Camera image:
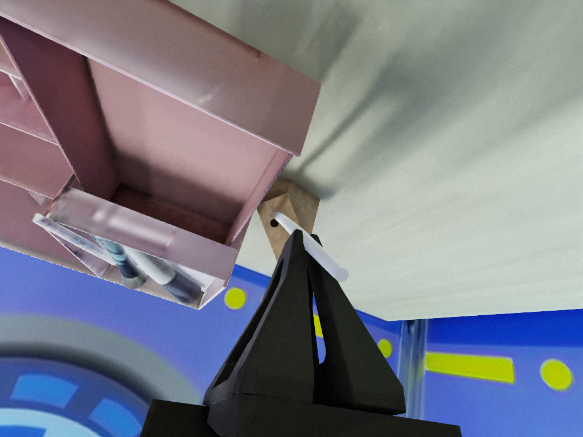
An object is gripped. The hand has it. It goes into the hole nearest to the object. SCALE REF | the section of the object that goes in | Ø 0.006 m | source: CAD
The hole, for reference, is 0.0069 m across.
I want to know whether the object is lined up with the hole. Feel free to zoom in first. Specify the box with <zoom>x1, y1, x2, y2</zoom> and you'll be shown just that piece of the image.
<zoom>220, 160, 320, 260</zoom>
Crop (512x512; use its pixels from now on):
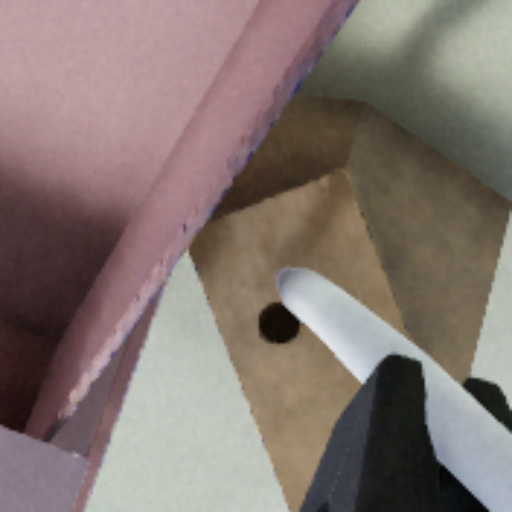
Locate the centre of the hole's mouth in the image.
x=278, y=324
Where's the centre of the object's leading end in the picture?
x=285, y=277
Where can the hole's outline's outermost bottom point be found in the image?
x=278, y=346
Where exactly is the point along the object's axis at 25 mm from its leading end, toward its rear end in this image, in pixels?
x=313, y=302
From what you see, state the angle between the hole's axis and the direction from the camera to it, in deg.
2
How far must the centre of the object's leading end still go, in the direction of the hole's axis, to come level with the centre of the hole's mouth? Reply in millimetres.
Can't tell exactly from nearly end-on: about 0 to 16 mm. A side view would settle it.
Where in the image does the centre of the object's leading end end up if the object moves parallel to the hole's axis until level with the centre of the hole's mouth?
x=285, y=277
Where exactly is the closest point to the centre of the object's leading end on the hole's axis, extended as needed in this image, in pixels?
x=277, y=324
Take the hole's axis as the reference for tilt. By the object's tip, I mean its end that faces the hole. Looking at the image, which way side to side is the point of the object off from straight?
Left
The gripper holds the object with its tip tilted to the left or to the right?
The tip is tilted to the left.
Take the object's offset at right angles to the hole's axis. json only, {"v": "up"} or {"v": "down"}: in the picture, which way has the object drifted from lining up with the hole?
{"v": "up"}
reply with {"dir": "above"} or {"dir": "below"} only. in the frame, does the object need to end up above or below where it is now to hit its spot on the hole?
{"dir": "below"}
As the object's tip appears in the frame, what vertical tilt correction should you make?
Tip tilted down
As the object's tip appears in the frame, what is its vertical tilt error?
Tip tilted up
